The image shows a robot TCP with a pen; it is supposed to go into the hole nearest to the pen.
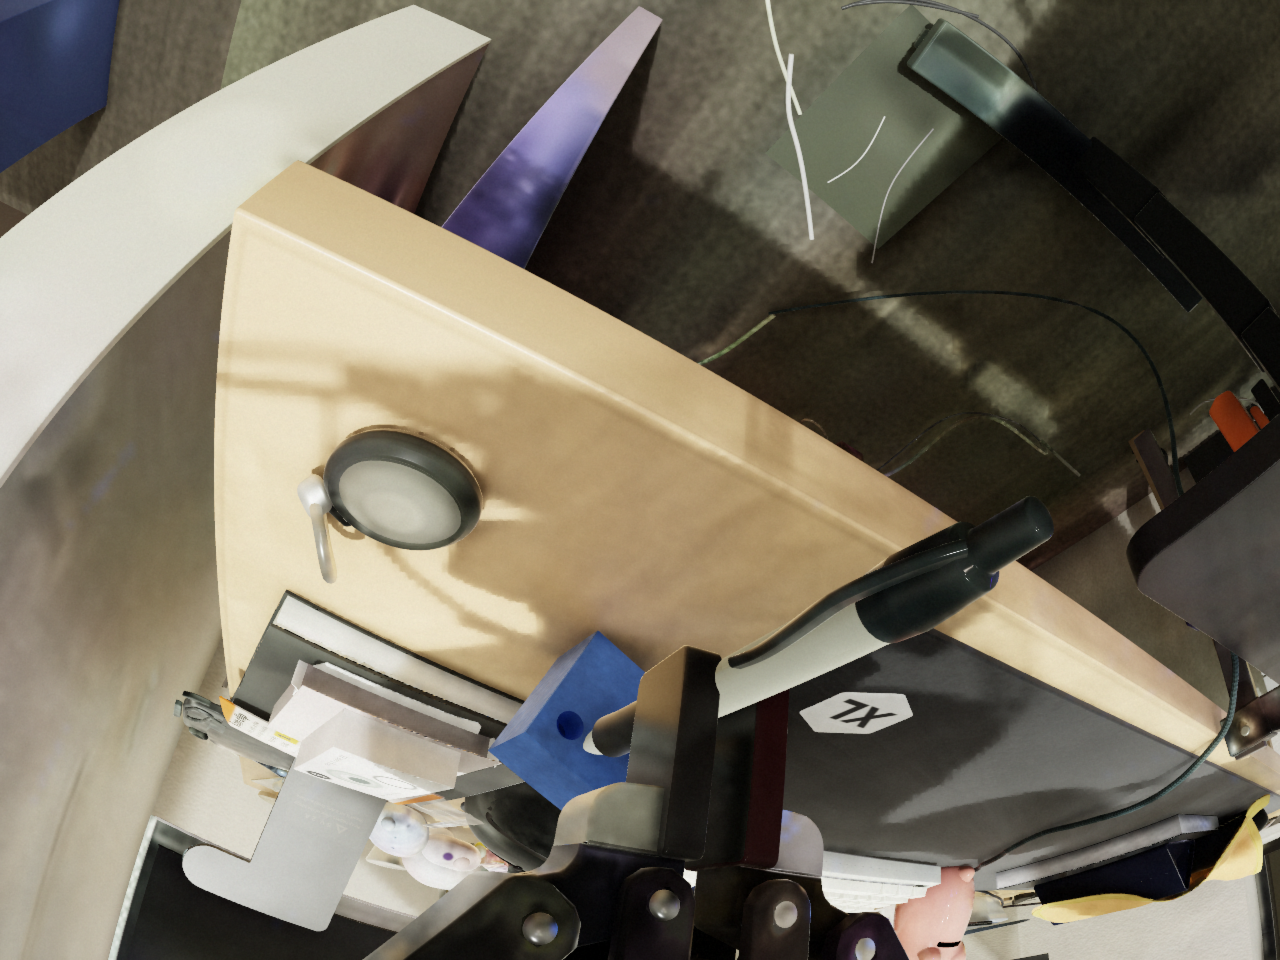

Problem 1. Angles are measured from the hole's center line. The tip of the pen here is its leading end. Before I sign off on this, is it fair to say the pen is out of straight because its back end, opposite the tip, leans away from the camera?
No
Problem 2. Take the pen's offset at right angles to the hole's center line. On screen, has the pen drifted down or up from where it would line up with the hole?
Down
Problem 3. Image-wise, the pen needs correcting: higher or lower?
Higher
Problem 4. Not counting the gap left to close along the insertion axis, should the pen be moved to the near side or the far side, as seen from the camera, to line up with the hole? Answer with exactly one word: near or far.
near
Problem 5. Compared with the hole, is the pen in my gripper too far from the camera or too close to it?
It's too far from the camera.
